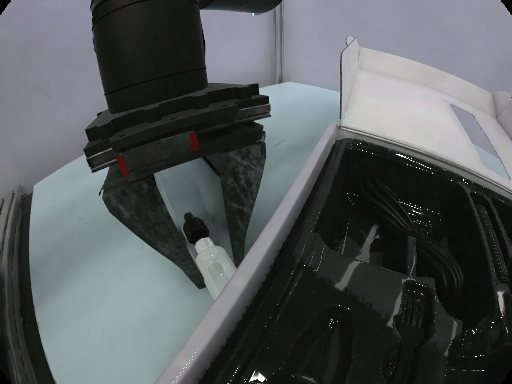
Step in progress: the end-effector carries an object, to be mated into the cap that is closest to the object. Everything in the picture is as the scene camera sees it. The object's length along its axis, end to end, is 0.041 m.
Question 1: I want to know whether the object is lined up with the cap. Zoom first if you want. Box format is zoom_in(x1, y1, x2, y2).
zoom_in(160, 200, 260, 300)
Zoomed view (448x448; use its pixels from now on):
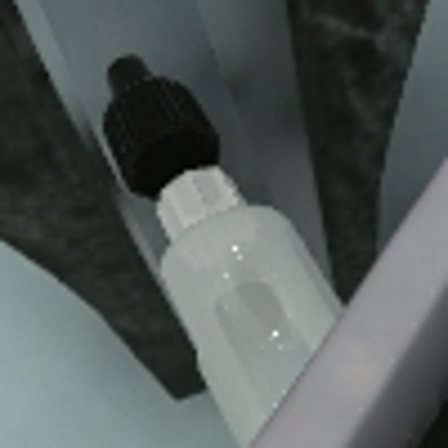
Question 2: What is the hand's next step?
It's lined up and straight, so guide it straight in.
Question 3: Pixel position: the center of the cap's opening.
(174, 164)
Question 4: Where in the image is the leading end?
(195, 196)
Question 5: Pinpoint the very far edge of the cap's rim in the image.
(188, 190)
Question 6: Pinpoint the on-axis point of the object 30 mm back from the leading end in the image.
(283, 357)
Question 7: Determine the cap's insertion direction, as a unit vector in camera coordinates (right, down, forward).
[-0.53, -0.53, 0.66]
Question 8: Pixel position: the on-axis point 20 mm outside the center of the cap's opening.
(228, 260)
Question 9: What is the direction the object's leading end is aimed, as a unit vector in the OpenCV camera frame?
[-0.52, -0.55, 0.66]
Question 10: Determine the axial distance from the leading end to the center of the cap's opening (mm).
7 mm
